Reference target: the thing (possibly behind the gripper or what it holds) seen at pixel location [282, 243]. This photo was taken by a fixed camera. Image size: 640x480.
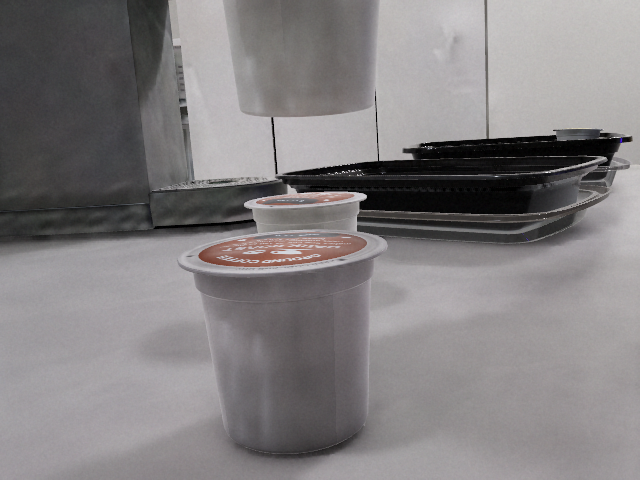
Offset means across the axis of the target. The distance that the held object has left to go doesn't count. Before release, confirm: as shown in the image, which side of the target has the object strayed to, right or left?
Right
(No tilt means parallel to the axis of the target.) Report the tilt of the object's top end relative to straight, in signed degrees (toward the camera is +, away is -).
+9°
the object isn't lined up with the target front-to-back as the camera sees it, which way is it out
back, away from the camera
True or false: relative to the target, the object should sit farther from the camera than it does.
False
